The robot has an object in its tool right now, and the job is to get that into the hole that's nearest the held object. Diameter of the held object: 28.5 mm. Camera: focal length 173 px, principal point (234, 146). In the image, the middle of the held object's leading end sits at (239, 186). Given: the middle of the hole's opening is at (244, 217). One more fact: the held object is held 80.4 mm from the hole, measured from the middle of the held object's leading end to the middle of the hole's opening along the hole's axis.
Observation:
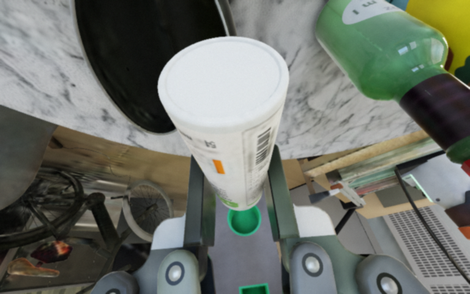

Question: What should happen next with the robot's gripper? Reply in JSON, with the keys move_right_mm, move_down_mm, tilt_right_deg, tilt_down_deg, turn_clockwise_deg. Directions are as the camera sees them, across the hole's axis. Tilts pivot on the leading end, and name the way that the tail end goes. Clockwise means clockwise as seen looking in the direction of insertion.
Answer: {"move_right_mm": 0.3, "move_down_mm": -0.4, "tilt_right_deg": 0, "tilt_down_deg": -5, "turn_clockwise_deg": 0}
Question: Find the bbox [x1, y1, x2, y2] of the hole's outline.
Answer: [229, 202, 259, 233]
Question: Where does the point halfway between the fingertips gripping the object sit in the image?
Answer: (236, 156)
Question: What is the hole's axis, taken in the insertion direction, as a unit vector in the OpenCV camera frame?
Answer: [0.07, 0.57, 0.82]
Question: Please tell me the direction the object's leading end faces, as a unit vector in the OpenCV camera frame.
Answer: [0.07, 0.49, 0.87]
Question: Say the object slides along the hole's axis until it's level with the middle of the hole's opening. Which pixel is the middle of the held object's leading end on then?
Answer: (243, 217)
